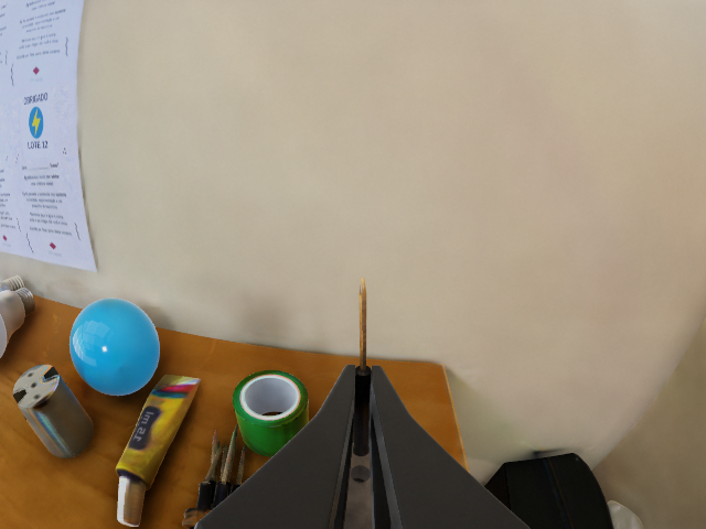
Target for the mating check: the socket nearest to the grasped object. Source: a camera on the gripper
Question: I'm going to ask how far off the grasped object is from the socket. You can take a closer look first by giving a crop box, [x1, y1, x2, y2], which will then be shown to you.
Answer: [300, 380, 420, 500]
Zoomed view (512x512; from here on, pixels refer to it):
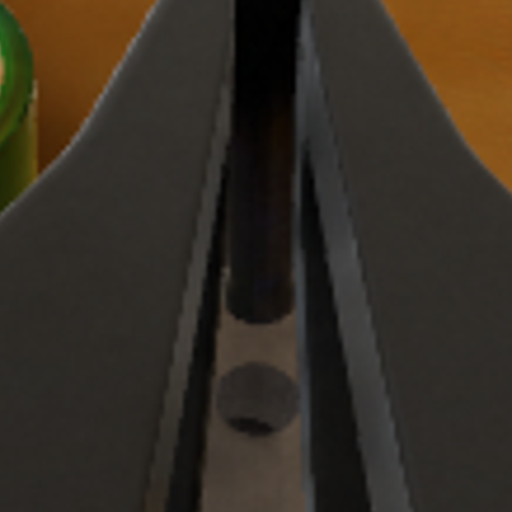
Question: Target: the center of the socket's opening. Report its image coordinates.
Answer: (257, 399)
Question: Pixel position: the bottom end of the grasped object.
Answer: (259, 299)
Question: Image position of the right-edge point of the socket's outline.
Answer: (300, 407)
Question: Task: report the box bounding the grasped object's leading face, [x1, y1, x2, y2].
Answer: [222, 271, 296, 329]
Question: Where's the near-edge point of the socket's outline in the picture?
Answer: (249, 435)
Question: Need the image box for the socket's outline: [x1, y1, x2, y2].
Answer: [214, 363, 300, 435]
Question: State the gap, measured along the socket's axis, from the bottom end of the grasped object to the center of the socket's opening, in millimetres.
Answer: 12
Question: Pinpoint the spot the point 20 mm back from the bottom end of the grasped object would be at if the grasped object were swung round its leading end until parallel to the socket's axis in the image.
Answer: (282, 187)
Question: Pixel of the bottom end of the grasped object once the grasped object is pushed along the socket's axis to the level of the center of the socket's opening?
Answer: (248, 353)
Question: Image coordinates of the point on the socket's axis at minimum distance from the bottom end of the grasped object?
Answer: (269, 348)
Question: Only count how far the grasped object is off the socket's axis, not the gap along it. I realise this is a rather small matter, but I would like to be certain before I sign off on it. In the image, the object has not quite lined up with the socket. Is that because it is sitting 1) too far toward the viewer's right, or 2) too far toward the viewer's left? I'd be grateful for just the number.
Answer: 2
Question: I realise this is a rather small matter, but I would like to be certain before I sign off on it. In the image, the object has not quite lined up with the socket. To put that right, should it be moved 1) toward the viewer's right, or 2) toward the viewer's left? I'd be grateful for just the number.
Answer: 1
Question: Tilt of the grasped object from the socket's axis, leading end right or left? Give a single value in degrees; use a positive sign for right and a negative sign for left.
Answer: 6
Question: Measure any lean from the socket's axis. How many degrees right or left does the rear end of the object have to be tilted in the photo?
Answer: 6° right.
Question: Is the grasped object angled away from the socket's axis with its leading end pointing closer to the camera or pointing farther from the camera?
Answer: closer
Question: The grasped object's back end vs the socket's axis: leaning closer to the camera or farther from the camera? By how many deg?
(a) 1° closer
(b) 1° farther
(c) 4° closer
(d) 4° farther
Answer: d
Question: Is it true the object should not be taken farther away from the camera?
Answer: Yes
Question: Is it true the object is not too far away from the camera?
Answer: No
